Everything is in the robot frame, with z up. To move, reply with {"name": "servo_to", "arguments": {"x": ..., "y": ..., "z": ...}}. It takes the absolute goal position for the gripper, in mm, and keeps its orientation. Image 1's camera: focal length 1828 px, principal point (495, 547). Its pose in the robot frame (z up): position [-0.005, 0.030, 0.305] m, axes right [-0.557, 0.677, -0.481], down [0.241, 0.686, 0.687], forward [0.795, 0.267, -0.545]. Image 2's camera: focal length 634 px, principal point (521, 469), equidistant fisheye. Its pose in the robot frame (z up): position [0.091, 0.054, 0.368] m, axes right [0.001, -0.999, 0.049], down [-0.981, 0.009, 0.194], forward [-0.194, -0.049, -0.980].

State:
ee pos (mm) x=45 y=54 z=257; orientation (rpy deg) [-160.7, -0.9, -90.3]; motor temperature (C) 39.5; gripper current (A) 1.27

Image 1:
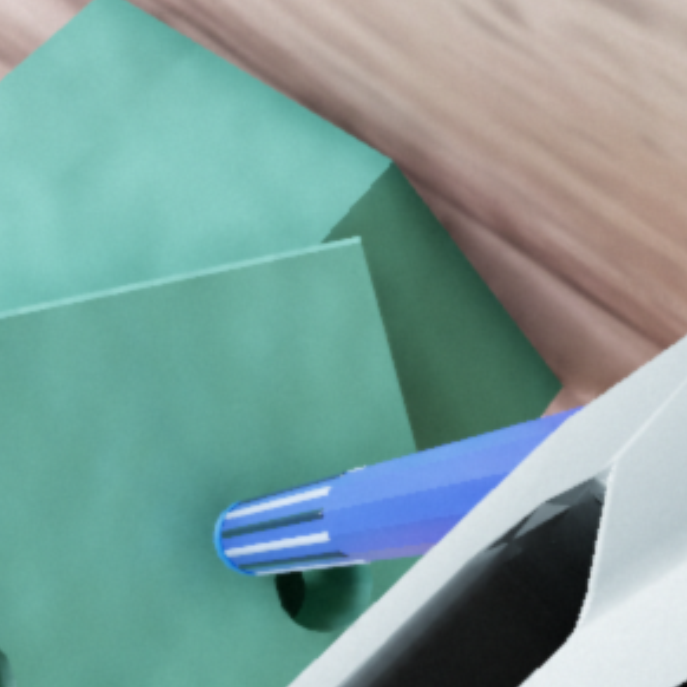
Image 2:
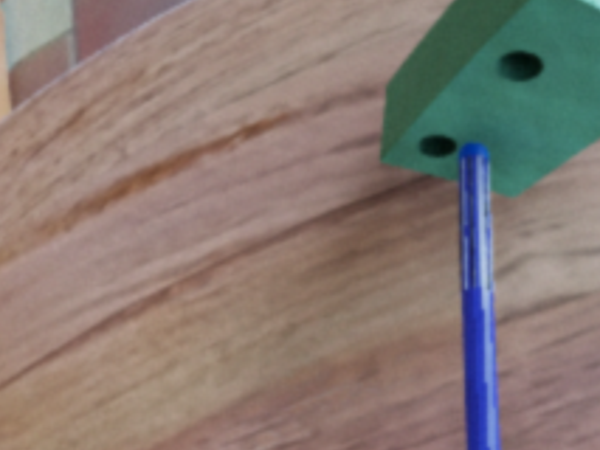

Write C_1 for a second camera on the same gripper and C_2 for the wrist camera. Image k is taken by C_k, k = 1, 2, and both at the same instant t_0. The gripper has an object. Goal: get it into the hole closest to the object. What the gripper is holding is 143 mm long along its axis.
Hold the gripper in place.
{"name": "servo_to", "arguments": {"x": 45, "y": 54, "z": 257}}
